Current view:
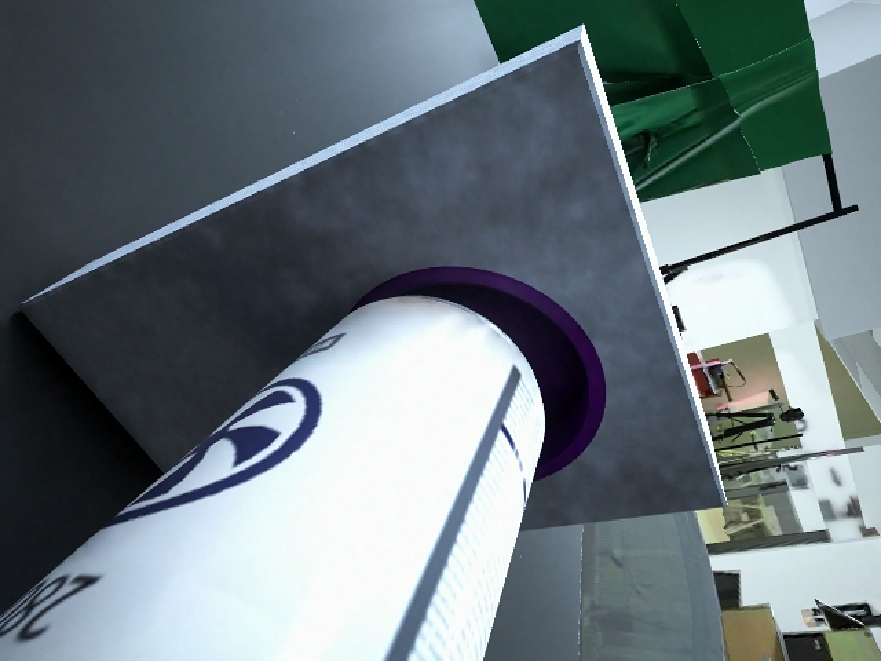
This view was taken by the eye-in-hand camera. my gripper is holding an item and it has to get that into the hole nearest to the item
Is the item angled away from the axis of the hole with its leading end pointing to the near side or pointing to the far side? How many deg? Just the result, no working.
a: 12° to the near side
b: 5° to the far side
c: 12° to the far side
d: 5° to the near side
b
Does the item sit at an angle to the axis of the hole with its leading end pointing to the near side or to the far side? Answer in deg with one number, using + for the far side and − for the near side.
5
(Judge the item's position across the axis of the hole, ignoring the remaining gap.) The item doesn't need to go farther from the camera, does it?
No, it doesn't.
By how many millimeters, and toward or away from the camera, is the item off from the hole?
2.3 mm away from the camera.
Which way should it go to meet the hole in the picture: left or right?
Right
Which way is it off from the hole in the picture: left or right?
Left
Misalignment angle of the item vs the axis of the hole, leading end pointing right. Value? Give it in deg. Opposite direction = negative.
7
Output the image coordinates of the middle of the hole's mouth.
[463, 390]
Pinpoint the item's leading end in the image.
[430, 399]
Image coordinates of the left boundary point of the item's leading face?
[330, 356]
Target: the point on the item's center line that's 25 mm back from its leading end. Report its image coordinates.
[392, 459]
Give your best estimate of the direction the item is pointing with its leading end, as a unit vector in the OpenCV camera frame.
[0.31, -0.42, 0.85]
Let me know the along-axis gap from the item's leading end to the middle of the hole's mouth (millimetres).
5.0
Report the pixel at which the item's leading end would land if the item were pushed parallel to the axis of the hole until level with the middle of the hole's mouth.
[434, 387]
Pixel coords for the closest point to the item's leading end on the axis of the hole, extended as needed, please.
[459, 402]
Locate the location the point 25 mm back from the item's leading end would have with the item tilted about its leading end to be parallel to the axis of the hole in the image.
[403, 471]
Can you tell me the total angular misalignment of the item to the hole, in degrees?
8
